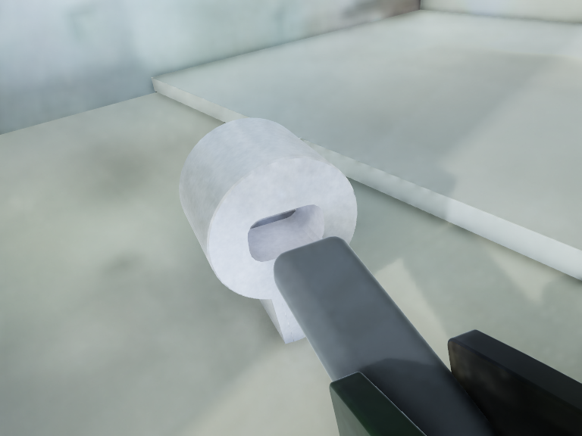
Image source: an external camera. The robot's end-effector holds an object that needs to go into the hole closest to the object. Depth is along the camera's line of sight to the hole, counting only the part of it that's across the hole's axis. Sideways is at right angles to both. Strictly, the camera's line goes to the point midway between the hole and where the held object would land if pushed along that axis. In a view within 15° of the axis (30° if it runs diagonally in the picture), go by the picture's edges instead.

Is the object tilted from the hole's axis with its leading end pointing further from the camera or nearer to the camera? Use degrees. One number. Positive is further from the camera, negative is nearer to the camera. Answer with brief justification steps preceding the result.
If it were straight, the object would be seen about 42° from end-on
It's seen about 51° from end-on
Its rear end leans 51 - 42 = 9° further from the camera, so its leading end points nearer to the camera
Final answer: -9
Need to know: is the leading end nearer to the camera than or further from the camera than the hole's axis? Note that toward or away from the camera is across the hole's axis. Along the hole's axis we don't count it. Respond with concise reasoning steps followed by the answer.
Leading end at [304, 254], hole at [287, 233]
Gap along the axis ≈ 11.1 mm
Pushed straight in, it lands at [290, 236]
Its miss has a component of 3.8 px further from the camera
Scale that way ≈ 2.45 px/mm
Offset = 3.8 / 2.45 = 1.6 mm
Final answer: further
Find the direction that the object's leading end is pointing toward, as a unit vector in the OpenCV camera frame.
[-0.42, -0.59, 0.69]
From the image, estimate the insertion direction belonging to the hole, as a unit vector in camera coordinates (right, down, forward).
[-0.40, -0.46, 0.79]
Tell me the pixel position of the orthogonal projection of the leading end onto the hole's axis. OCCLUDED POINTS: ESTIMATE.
[301, 251]
